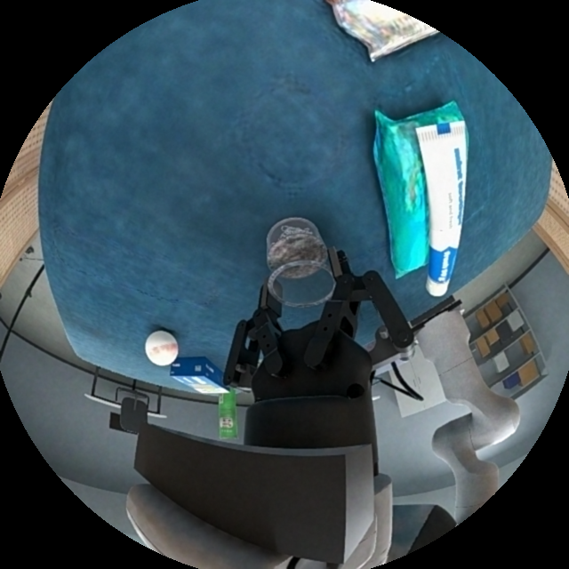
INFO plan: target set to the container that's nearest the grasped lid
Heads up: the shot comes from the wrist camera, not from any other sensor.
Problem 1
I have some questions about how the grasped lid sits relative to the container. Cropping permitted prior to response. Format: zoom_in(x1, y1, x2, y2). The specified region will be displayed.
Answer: zoom_in(240, 170, 370, 300)
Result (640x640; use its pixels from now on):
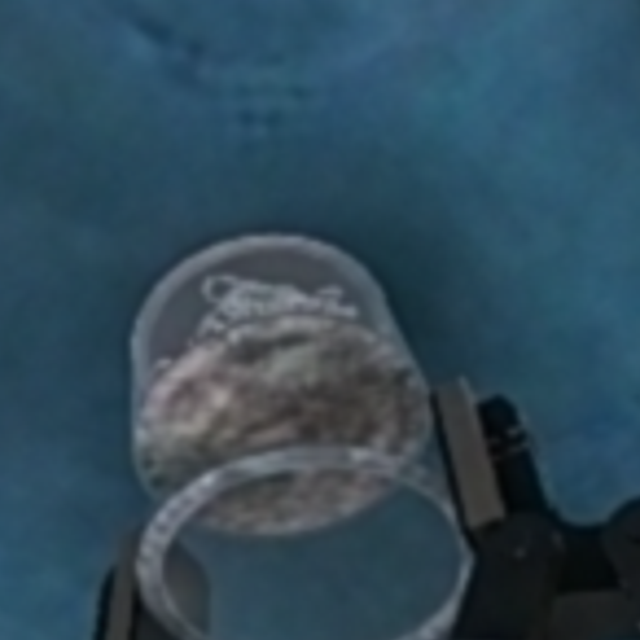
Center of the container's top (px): (283, 435)
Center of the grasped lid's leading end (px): (311, 551)
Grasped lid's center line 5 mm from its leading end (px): (313, 573)
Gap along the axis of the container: 27 mm
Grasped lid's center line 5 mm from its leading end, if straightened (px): (316, 573)
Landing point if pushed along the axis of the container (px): (287, 446)

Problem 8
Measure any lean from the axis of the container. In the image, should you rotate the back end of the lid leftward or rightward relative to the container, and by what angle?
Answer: Rightward, 6°

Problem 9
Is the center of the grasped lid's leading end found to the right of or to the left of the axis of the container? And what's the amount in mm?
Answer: 0 mm

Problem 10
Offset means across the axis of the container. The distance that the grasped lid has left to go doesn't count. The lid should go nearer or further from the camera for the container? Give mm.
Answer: Nearer, 3 mm.

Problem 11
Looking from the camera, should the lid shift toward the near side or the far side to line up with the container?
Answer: Near side
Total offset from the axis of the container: 3 mm
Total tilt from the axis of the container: 6°
